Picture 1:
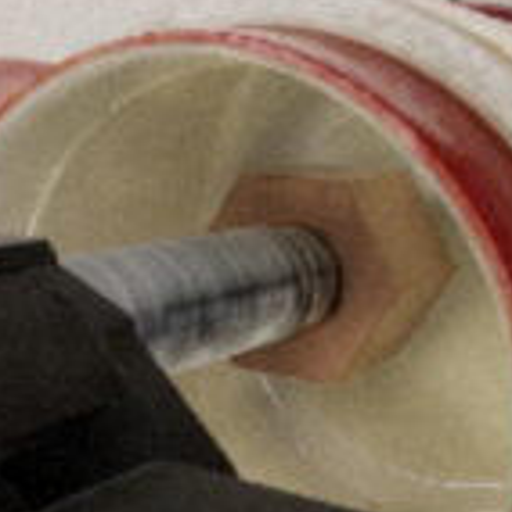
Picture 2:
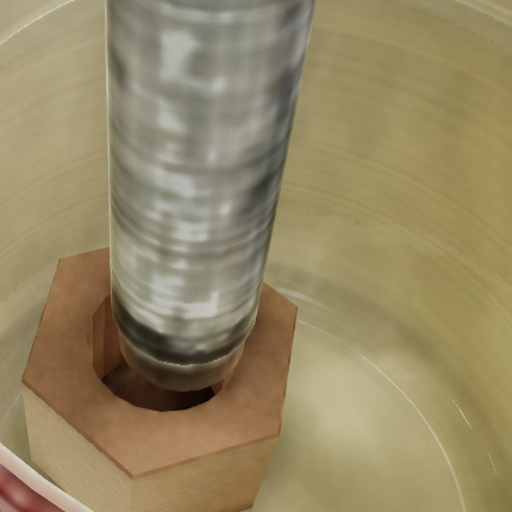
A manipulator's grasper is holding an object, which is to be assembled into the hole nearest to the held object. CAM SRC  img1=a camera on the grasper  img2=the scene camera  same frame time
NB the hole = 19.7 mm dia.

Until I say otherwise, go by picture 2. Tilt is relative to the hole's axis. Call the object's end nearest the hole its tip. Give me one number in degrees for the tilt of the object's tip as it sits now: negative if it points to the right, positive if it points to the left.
-2°
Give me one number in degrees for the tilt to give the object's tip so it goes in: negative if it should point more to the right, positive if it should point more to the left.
+2°
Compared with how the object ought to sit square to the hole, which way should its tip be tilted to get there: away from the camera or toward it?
Away from the camera
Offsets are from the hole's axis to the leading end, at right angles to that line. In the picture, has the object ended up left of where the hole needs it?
No
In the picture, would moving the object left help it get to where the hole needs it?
Yes
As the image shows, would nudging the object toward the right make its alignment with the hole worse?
Yes
